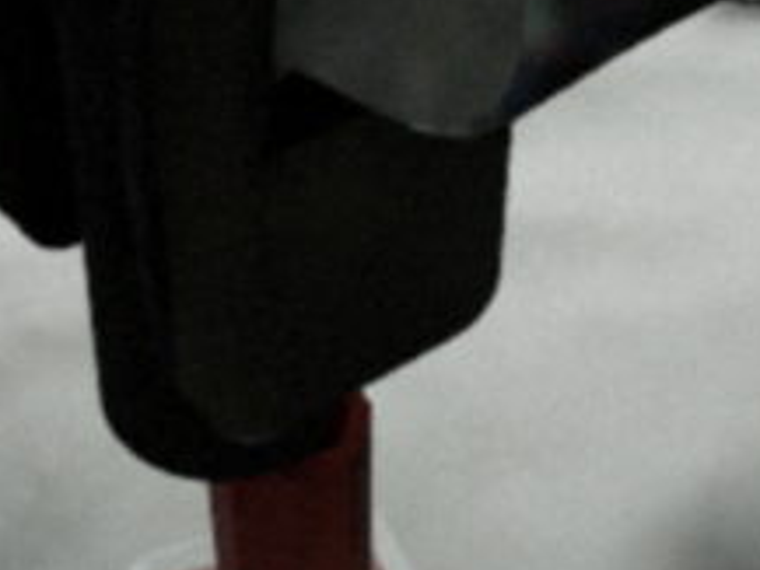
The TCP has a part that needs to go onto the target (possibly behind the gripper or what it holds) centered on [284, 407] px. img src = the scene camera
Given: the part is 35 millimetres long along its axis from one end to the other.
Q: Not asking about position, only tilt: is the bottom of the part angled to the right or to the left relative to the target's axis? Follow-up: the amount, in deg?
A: left, 2 degrees
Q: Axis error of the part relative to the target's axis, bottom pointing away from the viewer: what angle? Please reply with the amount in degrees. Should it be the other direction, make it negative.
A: -4
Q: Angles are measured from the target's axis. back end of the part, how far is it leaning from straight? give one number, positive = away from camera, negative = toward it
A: +4°
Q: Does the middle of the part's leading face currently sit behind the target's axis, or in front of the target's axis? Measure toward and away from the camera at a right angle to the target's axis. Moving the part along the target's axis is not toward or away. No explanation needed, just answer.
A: in front
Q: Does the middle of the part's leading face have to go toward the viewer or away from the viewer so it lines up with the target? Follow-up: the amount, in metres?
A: away, 0.001 m
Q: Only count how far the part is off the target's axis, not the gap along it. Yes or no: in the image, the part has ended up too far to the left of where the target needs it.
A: Yes
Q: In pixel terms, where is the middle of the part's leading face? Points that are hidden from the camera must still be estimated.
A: (212, 390)
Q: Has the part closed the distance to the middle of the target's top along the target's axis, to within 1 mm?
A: no
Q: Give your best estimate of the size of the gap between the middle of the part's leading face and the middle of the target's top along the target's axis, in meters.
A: 0.003 m
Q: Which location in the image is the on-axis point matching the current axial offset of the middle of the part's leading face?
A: (283, 376)
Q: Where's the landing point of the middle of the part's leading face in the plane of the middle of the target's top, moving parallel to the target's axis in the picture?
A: (215, 420)
